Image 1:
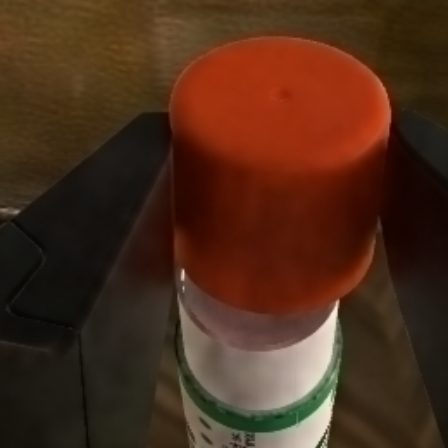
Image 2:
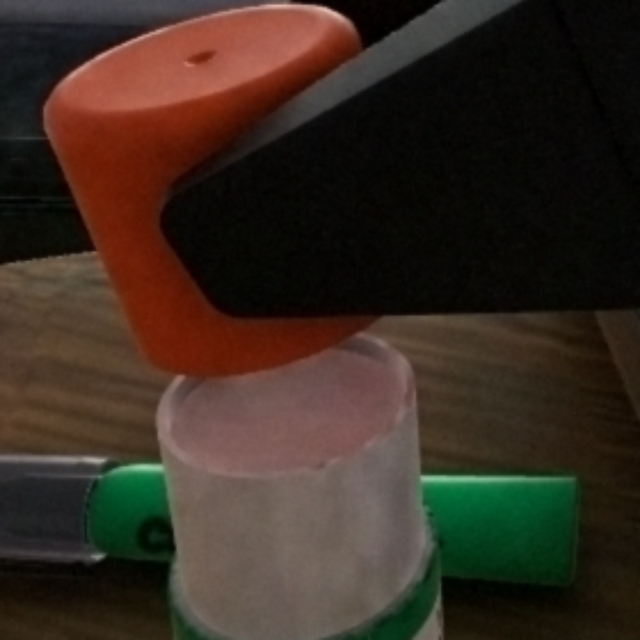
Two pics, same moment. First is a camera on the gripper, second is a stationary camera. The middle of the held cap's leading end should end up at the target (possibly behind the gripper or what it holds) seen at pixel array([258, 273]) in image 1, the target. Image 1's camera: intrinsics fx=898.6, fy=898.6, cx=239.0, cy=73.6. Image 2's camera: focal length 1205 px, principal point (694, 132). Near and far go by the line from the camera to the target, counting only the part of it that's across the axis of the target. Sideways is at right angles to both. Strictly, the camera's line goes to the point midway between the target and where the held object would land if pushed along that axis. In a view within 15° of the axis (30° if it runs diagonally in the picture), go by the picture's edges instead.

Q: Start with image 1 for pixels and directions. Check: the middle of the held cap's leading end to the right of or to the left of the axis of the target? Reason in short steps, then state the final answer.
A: Bottom at (273, 236), target at (258, 273)
Gap along the axis ≈ 10.3 mm
Pushed straight on, it lands at (272, 276)
Its miss has a component of 14.1 px to the right
Scale that way ≈ 7.24 px/mm
Offset = 14.1 / 7.24 = 1.9 mm
So: right

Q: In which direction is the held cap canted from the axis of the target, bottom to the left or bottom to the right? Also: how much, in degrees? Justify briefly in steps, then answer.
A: Bottom at (273, 236)
20 mm back along its center line: (279, 115)
If it were straight, that would be at (275, 141)
The difference has a component of 3.4 px to the right
At about 8.72 px/mm, that's 3.4 / 8.72 = 0.4 mm
Its back end leans asin(0.4 / 20) = 1° that way, so its bottom points to the left
So: left, 1°

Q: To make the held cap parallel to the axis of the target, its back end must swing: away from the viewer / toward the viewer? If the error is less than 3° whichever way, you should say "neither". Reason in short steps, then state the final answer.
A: If it were straight, the held cap would be seen about 32° from end-on
It's seen about 44° from end-on
Its back end leans 44 - 32 = 12° away from the viewer, so its bottom points toward the viewer
So: toward
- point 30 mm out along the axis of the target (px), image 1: (258, 139)
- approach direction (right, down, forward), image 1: [0.01, 0.67, 0.74]
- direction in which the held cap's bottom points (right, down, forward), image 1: [-0.01, 0.81, 0.59]
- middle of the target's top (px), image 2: (289, 395)
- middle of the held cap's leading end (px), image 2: (285, 289)
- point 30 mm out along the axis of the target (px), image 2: (257, 99)
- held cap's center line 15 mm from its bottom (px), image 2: (232, 144)
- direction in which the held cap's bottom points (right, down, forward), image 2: [0.15, 0.89, 0.44]
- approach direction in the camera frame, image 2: [-0.05, 0.91, 0.41]
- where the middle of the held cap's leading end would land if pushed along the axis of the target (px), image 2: (295, 382)

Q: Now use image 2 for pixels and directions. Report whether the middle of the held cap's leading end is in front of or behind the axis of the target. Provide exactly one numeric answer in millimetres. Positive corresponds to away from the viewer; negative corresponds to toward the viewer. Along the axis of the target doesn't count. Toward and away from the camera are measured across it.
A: 1.9

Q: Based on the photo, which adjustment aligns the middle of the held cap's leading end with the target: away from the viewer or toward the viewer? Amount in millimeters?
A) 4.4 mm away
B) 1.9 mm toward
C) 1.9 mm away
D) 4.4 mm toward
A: B

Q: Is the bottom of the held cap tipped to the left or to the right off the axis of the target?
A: right

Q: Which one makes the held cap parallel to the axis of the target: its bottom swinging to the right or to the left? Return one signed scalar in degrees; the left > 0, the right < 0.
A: 12
